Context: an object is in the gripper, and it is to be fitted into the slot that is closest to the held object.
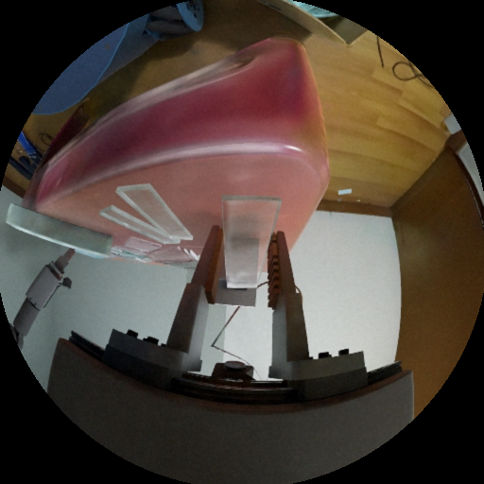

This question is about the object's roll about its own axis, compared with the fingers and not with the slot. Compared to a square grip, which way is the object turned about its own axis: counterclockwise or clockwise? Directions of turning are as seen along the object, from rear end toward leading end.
counterclockwise

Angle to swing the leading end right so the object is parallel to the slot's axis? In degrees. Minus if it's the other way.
3

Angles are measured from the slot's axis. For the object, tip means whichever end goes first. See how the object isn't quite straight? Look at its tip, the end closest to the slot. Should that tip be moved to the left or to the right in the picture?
Right

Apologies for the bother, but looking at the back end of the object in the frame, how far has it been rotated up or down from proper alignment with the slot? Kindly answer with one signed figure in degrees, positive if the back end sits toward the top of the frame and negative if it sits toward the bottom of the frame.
+22°

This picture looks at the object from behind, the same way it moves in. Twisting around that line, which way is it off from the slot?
Counterclockwise.

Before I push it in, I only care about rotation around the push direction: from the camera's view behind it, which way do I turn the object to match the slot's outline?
Clockwise

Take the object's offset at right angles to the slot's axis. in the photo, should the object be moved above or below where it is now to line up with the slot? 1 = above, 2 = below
1

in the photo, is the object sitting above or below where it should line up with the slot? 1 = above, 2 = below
2
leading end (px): [242, 285]
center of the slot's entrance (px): [229, 284]
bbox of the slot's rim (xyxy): [211, 277, 247, 290]
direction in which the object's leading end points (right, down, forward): [-0.04, 0.62, 0.78]
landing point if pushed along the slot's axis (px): [242, 285]
